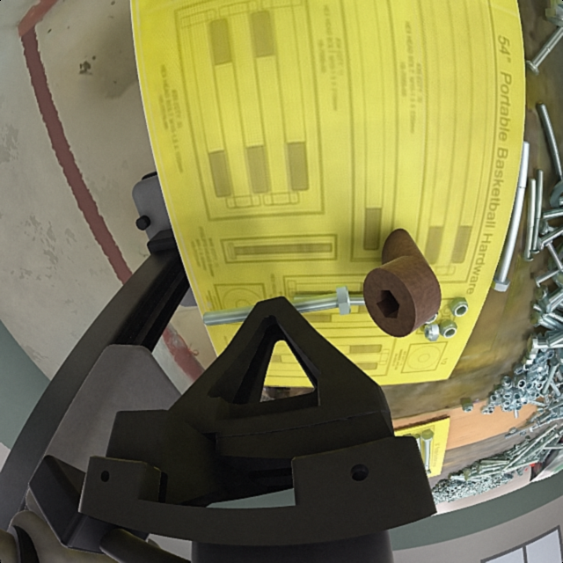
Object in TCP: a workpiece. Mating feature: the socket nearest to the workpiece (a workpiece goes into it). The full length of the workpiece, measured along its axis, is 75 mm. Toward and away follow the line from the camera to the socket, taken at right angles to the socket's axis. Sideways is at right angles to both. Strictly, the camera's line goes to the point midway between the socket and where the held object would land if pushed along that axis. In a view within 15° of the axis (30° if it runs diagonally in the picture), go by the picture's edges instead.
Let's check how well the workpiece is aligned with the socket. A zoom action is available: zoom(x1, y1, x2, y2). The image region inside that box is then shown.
zoom(280, 200, 430, 350)
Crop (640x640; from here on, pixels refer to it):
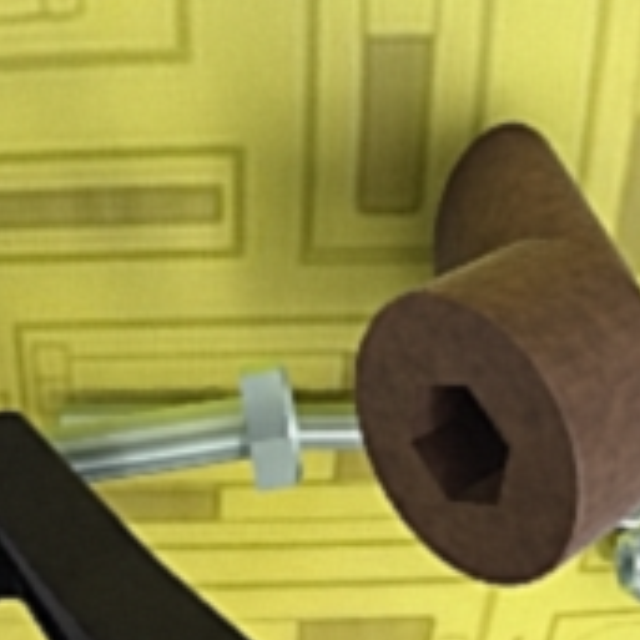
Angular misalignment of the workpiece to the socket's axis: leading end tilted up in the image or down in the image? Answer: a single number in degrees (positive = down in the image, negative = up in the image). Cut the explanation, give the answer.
+18
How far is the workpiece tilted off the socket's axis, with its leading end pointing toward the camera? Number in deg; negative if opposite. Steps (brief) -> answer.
If it were straight, the workpiece would be seen about 58° from end-on
It's seen about 89° from end-on
Its rear end leans 89 - 58 = 31° away from the camera, so its leading end points toward the camera
Final answer: +31
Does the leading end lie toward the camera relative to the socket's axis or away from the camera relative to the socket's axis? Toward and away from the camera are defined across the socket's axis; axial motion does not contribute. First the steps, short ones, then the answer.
Leading end at [294, 419], socket at [457, 444]
Gap along the axis ≈ 13.1 mm
Pushed straight in, it lands at [379, 378]
Its miss has a component of 39.5 px away from the camera
Scale that way ≈ 5.3 px/mm
Offset = 39.5 / 5.3 = 7.5 mm
Final answer: Away
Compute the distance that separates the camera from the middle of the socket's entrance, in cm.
13.2 cm
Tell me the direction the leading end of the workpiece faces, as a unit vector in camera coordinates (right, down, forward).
[0.96, -0.16, -0.21]
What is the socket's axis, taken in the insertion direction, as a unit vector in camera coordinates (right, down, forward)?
[0.87, -0.34, 0.35]
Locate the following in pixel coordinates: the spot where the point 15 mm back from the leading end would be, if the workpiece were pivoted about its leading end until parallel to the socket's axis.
[185, 472]
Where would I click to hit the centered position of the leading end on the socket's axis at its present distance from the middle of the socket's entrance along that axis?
[372, 492]
